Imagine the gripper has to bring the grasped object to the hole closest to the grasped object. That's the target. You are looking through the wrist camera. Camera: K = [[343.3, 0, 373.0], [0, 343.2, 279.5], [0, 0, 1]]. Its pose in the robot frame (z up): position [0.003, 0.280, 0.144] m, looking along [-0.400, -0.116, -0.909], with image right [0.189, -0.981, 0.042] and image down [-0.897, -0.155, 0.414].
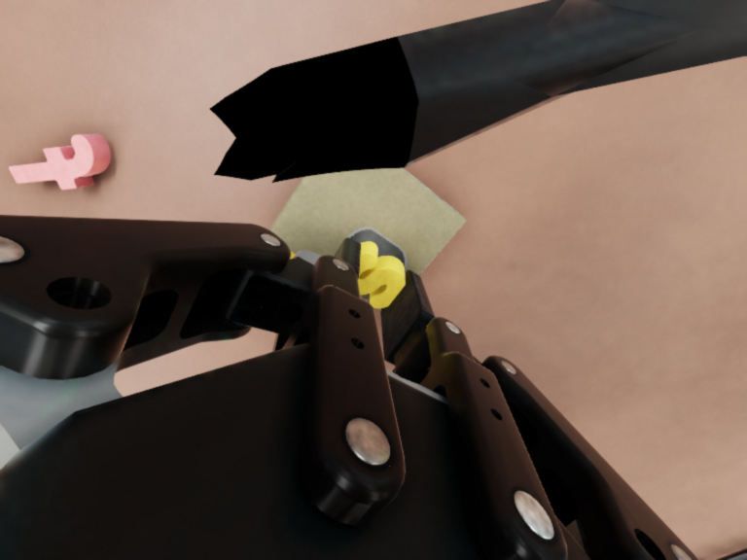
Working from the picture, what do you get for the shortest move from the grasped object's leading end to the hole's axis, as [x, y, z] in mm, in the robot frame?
[2.5, 0.8, 0.0]

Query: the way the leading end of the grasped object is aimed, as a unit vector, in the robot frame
[0.14, -0.05, -0.99]

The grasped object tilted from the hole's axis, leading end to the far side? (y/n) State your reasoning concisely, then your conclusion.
If it were straight, the grasped object would be seen about 23° from end-on
It's seen about 30° from end-on
Its back end leans 30 - 23 = 7° to the far side, so its leading end points to the near side
Answer: no

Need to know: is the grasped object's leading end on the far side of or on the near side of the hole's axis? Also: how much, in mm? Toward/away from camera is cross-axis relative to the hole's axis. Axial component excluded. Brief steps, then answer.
Leading end at (374, 268), hole at (373, 260)
Gap along the axis ≈ 2.6 mm
Pushed straight in, it lands at (373, 266)
Its miss has a component of 5.9 px to the far side
Scale that way ≈ 2.23 px/mm
Offset = 5.9 / 2.23 = 2.6 mm
Answer: far side, 2.6 mm

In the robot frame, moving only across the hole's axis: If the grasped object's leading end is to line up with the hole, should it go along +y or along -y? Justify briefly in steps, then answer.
Move right ≈ -0.1 mm, along [0.29, -0.96, 0.00]
Move to the far side ≈ -2.7 mm, along [-0.96, -0.29, 0.00]
y: -0.1 × -0.96 + -2.7 × -0.29 = 0.9 mm
Answer: +y

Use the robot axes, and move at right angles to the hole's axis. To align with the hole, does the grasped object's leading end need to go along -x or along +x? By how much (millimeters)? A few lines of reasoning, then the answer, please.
Move right ≈ -0.1 mm, along [0.29, -0.96, 0.00]
Move to the far side ≈ -2.7 mm, along [-0.96, -0.29, 0.00]
x: -0.1 × 0.29 + -2.7 × -0.96 = 2.6 mm
Answer: +x, 2.6 mm

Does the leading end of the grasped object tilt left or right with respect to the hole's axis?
right

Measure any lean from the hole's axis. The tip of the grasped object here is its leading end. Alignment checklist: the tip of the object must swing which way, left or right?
left

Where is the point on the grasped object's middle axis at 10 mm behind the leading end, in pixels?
(373, 281)

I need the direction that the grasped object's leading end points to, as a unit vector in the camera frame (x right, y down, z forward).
[0.04, -0.52, 0.85]

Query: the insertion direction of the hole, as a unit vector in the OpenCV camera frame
[-0.04, -0.41, 0.91]

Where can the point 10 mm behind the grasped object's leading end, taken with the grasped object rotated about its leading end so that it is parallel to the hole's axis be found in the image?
(375, 278)

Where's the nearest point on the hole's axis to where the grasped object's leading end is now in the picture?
(373, 262)
